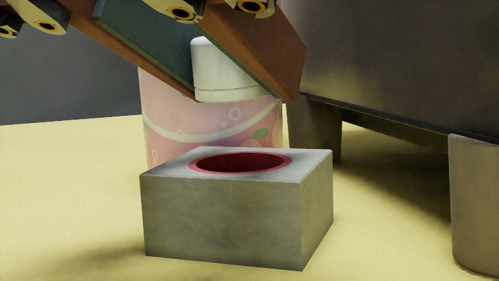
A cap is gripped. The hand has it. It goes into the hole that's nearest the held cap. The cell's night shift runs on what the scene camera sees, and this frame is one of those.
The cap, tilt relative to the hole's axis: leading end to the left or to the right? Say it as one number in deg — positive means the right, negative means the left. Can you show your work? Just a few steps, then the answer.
Leading end at (234, 95)
10 mm back along its center line: (231, 65)
If it were straight, that would be at (233, 65)
The difference has a component of 1.7 px to the left
At about 3.01 px/mm, that's 1.7 / 3.01 = 0.6 mm
Its rear end leans asin(0.6 / 10) = 3° that way, so its leading end points to the right
So: 3
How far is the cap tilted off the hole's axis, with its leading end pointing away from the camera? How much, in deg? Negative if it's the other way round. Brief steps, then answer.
If it were straight, the cap would be seen about 84° from end-on
It's seen about 81° from end-on
Its rear end leans 84 - 81 = 3° nearer to the camera, so its leading end points further from the camera
So: 3
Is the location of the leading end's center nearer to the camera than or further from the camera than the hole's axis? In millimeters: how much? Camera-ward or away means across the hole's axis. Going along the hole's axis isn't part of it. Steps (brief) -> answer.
Leading end at (234, 95), hole at (240, 161)
Gap along the axis ≈ 23.3 mm
Pushed straight in, it lands at (238, 163)
Its miss has a component of 1.0 px nearer to the camera
Scale that way ≈ 0.63 px/mm
Offset = 1.0 / 0.63 = 1.6 mm
So: nearer, 1.6 mm
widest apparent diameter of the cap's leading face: 78 px
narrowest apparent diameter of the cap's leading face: 12 px
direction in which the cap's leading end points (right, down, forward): [0.10, 0.97, 0.23]
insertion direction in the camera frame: [0.04, 0.98, 0.18]
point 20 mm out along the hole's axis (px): (237, 104)
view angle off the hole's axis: 78°
